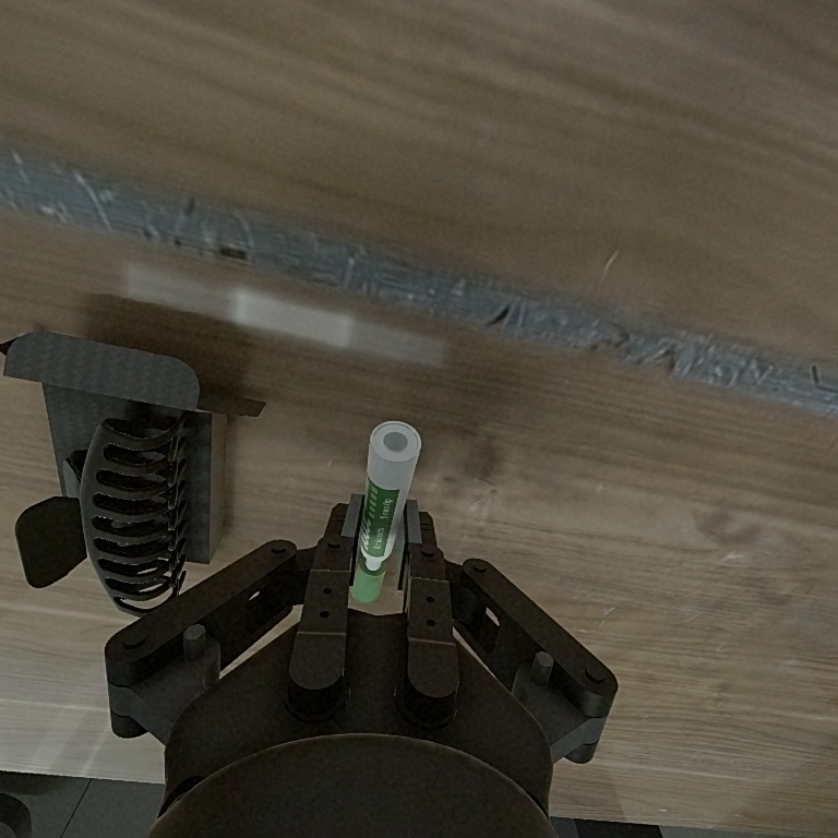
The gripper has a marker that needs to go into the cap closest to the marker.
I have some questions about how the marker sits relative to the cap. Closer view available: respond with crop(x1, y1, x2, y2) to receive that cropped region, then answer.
crop(330, 510, 440, 620)
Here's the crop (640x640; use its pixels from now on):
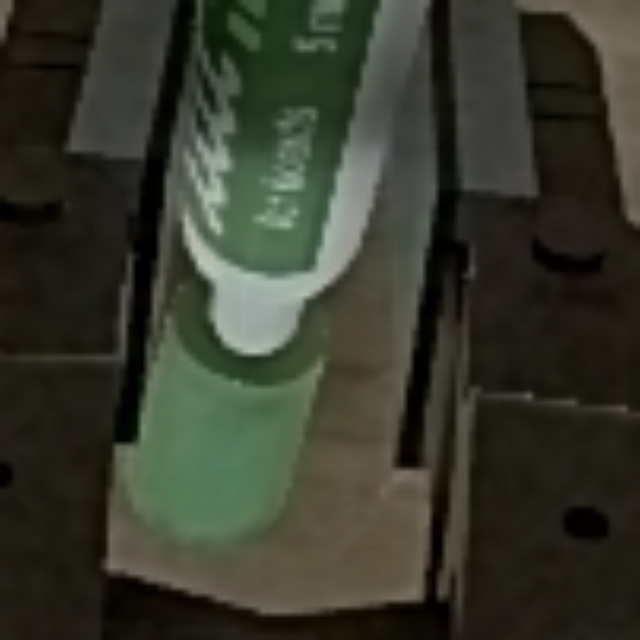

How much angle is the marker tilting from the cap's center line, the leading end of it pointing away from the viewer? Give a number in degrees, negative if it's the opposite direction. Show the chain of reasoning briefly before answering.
If it were straight, the marker would be seen about 43° from end-on
It's seen about 21° from end-on
Its back end leans 43 - 21 = 22° toward the viewer, so its leading end points away from the viewer
Answer: +22

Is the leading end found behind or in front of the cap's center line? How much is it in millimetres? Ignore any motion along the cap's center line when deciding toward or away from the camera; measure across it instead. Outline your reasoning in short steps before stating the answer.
Leading end at (240, 345), cap at (251, 321)
Gap along the axis ≈ 2.3 mm
Pushed straight in, it lands at (236, 362)
Its miss has a component of 44.0 px toward the viewer
Scale that way ≈ 8.06 px/mm
Offset = 44.0 / 8.06 = 5.5 mm
Answer: 5.5 mm in front

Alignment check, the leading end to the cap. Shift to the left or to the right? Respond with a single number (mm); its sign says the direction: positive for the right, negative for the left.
+0.3

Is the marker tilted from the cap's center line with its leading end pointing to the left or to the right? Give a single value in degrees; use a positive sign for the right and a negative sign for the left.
+3

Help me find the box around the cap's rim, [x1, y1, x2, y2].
[203, 282, 298, 360]

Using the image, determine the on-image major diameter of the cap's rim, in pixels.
98

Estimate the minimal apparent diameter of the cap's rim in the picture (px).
75

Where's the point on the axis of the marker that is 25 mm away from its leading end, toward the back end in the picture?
(259, 237)

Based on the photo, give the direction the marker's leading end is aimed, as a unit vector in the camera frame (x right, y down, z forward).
[-0.15, 0.64, 0.75]

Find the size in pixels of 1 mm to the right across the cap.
10.2

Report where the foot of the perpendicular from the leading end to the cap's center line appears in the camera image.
(256, 304)

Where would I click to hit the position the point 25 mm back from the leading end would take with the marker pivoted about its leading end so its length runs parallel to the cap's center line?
(297, 156)

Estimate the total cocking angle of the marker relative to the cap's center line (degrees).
21
